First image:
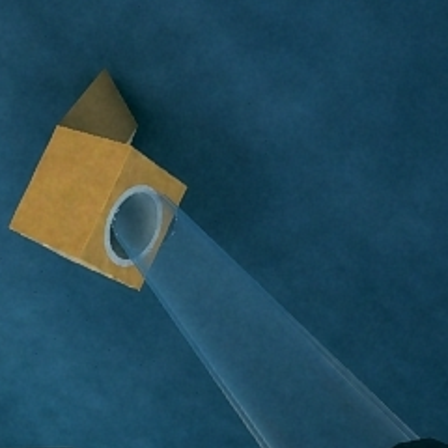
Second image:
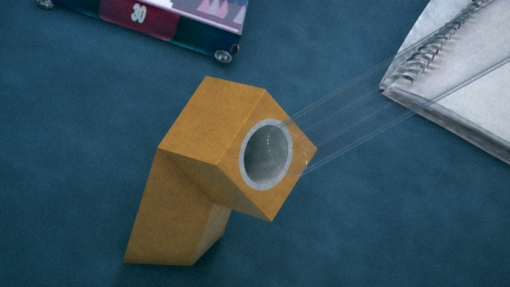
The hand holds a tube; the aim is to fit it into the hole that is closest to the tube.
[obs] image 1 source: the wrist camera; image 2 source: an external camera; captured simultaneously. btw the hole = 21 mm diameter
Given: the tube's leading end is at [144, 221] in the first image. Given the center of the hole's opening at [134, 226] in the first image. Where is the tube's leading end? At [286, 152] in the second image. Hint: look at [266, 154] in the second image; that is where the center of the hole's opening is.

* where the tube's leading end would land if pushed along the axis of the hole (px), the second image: [275, 148]
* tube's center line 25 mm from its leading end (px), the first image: [169, 249]

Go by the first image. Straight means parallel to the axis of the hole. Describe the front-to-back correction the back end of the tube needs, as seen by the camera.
Leaning away from the camera

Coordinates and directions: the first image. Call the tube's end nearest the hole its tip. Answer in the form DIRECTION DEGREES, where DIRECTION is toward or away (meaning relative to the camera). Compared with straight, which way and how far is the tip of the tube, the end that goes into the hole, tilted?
away 33
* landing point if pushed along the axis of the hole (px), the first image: [129, 215]
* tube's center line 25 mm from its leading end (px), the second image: [338, 122]
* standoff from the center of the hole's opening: 6 mm

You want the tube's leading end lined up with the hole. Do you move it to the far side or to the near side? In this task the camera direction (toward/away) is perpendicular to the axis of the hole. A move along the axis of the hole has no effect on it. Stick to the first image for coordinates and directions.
far side

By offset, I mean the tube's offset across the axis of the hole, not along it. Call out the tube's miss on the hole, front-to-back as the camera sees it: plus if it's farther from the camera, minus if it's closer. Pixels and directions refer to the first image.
-4 mm
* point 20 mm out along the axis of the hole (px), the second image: [307, 166]

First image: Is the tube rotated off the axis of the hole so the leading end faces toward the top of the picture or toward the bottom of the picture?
up

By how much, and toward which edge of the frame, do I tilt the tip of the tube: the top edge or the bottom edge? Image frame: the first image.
11° toward the bottom edge
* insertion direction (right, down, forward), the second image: [-0.67, -0.18, 0.72]
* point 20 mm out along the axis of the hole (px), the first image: [188, 246]
